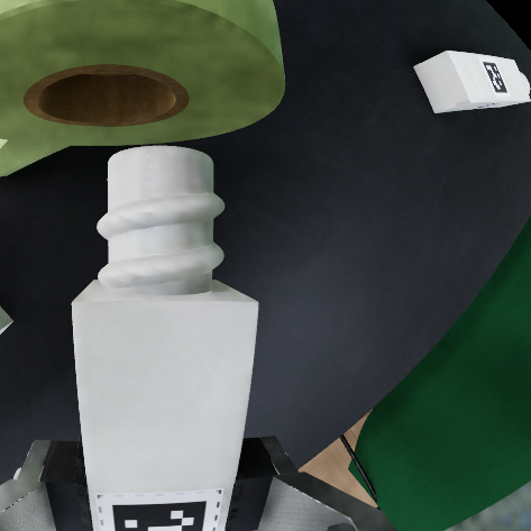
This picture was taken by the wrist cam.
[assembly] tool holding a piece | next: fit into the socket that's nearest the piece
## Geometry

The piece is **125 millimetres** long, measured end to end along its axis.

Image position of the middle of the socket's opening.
x=106, y=102

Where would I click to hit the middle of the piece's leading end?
x=160, y=157

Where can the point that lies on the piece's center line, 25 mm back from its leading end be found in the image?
x=160, y=283

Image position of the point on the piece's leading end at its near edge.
x=165, y=143

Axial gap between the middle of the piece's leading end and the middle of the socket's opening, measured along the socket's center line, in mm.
14.4 mm

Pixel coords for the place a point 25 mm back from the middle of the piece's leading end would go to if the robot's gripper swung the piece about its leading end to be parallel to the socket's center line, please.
x=160, y=283

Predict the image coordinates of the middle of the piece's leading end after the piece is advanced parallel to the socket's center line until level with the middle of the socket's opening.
x=160, y=93

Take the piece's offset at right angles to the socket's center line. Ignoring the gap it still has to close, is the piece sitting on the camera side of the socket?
Yes

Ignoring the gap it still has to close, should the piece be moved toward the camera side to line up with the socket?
No
